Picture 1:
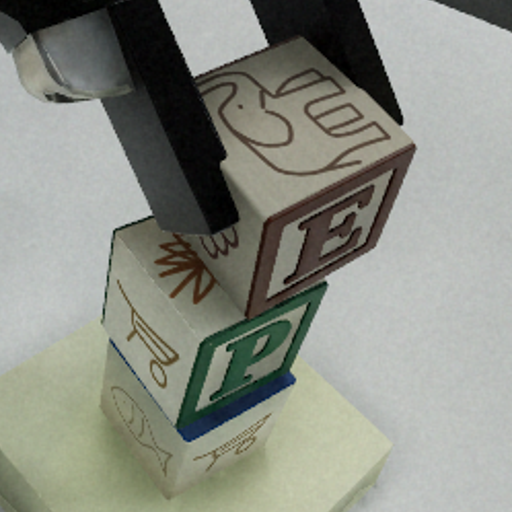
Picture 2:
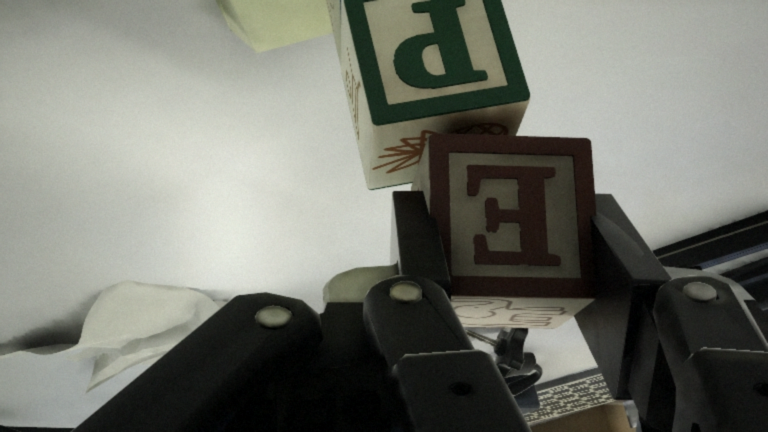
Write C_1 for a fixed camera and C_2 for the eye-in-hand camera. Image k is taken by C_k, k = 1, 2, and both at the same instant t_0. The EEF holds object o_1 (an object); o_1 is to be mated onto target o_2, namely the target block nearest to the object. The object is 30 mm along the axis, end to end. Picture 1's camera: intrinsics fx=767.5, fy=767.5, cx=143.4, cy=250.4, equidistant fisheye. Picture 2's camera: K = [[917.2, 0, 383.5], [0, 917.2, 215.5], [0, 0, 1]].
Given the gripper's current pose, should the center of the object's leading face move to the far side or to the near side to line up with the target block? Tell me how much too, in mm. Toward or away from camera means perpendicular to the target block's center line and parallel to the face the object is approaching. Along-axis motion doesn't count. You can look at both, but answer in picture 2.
near side, 2.8 mm

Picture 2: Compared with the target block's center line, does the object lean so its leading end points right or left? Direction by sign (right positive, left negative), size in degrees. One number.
13

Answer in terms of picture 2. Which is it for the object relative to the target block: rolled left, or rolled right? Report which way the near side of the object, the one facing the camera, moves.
right

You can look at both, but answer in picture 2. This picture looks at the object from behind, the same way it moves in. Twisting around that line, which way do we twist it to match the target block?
Counterclockwise.

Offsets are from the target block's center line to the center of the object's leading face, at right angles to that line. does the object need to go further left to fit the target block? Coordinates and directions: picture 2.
yes

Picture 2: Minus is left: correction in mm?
-8.5 mm

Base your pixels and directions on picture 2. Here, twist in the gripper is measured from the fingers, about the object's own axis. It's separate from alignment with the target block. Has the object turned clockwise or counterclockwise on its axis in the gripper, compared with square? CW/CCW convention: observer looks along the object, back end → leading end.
clockwise

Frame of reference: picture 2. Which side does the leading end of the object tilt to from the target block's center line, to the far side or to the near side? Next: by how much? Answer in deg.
near side, 2°

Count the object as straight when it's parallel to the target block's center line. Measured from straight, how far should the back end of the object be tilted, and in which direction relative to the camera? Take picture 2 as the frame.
2°, toward the camera
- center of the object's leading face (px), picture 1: (266, 224)
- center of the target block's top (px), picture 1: (222, 255)
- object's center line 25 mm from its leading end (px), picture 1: (285, 135)
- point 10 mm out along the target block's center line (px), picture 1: (232, 216)
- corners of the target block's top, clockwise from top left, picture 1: (111, 228), (237, 183), (331, 282), (203, 344)
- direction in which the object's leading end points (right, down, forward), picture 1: [0.01, 0.54, 0.84]
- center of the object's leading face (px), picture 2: (494, 163)
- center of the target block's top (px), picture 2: (444, 148)
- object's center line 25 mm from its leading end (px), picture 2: (499, 290)
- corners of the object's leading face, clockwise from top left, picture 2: (428, 132), (591, 137), (549, 190), (410, 186)
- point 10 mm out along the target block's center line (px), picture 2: (456, 194)
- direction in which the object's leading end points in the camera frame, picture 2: [0.00, -0.96, 0.30]
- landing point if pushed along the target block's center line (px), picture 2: (488, 141)
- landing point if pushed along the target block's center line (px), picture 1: (261, 242)

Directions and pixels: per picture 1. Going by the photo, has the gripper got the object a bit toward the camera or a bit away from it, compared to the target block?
A bit away from the camera, 6.3 mm.

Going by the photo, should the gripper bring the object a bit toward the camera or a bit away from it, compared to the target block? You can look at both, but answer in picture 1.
A bit toward the camera, 6.3 mm.

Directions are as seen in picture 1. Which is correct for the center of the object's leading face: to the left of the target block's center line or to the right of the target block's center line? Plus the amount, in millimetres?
right, 6.3 mm

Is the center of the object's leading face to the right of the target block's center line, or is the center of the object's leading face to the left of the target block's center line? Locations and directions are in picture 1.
right
